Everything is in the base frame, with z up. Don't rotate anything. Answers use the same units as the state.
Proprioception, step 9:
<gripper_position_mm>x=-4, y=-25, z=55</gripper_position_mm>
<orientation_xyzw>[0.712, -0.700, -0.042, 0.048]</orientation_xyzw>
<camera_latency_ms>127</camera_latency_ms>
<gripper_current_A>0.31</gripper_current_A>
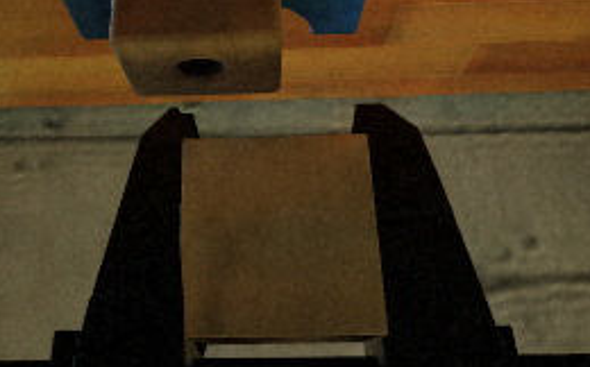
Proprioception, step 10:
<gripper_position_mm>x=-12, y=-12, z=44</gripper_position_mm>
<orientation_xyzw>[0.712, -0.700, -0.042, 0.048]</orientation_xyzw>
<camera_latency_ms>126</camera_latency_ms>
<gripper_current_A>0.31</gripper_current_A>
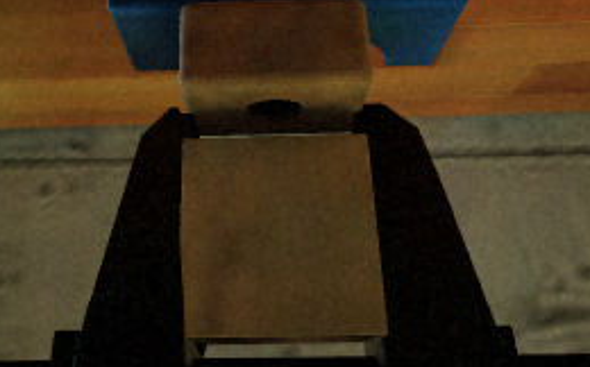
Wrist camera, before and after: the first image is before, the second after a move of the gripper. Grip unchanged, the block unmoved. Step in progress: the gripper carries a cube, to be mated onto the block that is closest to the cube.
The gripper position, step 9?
x=-4, y=-25, z=55

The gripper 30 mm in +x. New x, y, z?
x=18, y=-12, z=44

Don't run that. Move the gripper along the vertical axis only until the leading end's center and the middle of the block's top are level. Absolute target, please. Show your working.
Now at x=-12, y=-12, z=44
Move by x=0, y=0, z=-5
x: -12 + 0 = -12
y: -12 + 0 = -12
z: 44 - 5 = 39
Final answer: x=-12, y=-12, z=39
